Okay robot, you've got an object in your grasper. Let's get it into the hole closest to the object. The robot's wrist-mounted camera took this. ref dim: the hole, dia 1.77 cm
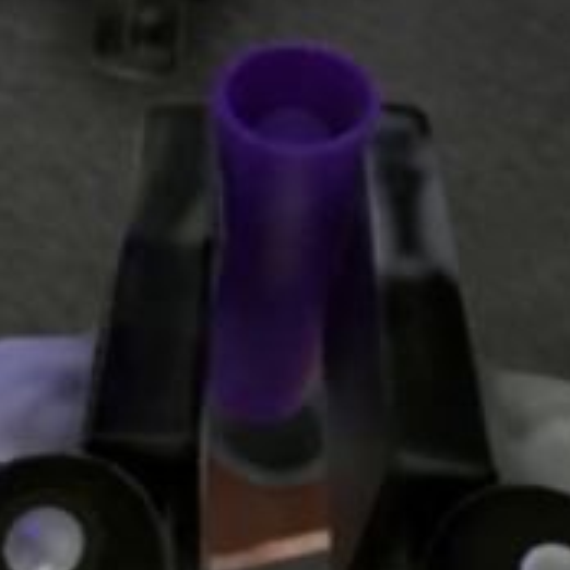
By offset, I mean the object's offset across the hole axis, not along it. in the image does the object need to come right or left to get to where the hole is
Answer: right

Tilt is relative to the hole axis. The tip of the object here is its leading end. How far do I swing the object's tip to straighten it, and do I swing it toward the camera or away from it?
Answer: 11°, away from the camera

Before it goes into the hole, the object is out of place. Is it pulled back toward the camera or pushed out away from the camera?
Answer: Pushed out
